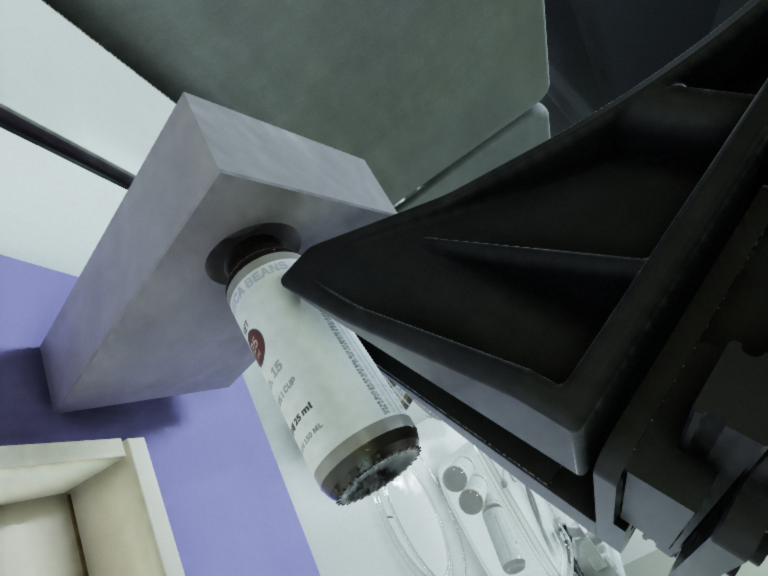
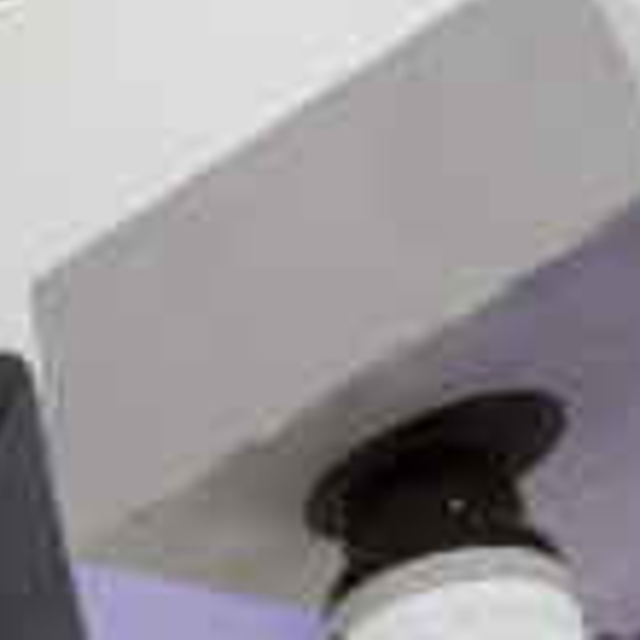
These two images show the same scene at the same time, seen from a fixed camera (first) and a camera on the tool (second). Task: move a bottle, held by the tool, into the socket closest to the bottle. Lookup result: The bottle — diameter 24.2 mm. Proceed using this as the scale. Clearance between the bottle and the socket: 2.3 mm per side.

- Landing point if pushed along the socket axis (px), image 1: [252, 253]
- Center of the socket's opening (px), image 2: [437, 467]
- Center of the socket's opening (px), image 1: [255, 255]
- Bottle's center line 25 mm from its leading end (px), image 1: [291, 322]
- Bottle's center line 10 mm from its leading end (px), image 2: [446, 604]
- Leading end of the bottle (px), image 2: [428, 494]

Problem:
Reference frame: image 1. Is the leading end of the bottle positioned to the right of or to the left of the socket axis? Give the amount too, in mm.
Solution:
0.4 mm left

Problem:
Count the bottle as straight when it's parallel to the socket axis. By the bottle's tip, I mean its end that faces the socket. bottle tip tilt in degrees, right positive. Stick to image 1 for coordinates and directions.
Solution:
-4.1
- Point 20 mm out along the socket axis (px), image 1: [280, 312]
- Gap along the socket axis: 2.1 mm

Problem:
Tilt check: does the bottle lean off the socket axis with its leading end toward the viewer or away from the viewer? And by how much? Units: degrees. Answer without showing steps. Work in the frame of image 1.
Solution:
9.7° away
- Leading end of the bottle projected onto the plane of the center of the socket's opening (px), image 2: [422, 473]

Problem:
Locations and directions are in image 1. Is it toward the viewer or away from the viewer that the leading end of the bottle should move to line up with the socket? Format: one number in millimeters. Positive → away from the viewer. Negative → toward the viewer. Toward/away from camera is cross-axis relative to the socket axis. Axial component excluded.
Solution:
1.6

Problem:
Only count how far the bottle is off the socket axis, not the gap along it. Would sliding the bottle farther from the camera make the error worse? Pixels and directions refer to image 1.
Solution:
No
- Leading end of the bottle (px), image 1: [255, 259]

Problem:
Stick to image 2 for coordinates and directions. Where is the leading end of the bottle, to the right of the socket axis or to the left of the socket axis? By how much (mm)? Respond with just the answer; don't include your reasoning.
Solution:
1.6 mm left

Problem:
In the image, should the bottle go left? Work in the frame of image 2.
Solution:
No
